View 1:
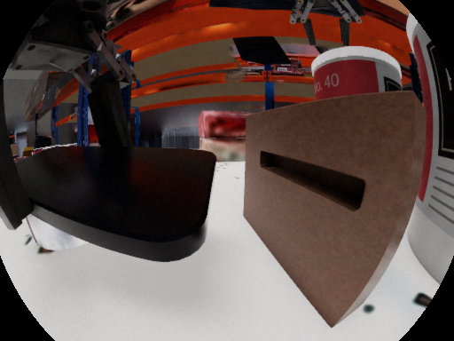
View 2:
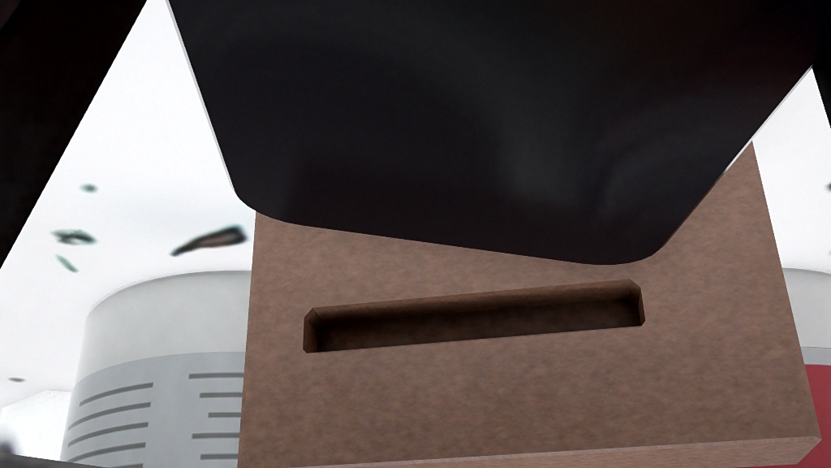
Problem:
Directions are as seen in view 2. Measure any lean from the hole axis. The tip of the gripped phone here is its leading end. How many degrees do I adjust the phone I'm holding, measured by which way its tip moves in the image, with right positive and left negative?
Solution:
11.7°

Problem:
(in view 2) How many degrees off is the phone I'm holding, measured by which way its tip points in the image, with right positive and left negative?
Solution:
-11.7°

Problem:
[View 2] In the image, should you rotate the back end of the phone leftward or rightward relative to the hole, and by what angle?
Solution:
Leftward, 11.7°

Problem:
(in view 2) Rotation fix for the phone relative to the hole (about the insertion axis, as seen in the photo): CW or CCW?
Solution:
CCW

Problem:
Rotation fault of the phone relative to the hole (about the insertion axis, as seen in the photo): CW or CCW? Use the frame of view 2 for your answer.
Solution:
CW

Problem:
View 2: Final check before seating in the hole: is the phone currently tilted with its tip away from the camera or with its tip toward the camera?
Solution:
It is tilted with its tip 7.6° away from the camera.

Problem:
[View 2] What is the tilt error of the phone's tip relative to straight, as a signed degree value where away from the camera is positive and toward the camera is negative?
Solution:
+7.6°

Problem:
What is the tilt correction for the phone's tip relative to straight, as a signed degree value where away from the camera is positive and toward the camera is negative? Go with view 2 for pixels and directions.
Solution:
-7.6°

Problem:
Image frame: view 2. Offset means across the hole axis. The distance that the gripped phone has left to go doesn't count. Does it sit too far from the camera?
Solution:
Yes.

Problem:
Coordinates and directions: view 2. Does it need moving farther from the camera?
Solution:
No.

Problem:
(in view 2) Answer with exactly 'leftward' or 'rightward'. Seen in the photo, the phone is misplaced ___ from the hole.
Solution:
rightward

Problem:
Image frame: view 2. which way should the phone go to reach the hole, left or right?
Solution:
left
